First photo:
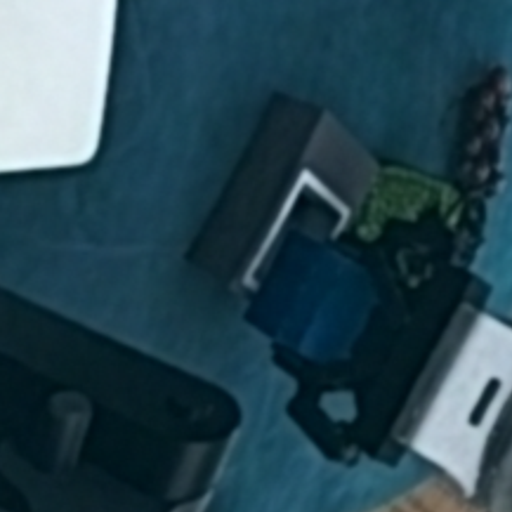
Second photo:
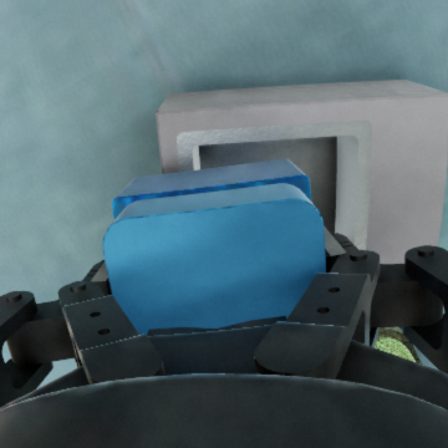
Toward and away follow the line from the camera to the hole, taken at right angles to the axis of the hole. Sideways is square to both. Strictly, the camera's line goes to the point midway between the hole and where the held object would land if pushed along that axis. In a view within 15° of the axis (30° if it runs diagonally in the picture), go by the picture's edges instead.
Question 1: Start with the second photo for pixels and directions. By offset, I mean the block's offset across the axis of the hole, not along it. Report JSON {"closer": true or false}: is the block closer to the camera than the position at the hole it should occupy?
{"closer": false}
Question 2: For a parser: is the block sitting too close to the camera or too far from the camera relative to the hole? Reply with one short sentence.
It is too far from the camera.
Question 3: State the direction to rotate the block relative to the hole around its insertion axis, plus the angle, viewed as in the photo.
clockwise, 3°
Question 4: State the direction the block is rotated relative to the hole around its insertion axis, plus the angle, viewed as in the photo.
counterclockwise, 3°
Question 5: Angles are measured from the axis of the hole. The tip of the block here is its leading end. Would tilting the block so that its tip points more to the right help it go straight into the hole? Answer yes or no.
yes
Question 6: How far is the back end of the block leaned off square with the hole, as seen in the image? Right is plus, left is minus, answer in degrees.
2°
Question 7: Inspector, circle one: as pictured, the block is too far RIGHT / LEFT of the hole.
Left
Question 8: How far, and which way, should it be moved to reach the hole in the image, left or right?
25.2 mm right
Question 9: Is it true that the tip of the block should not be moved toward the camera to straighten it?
No
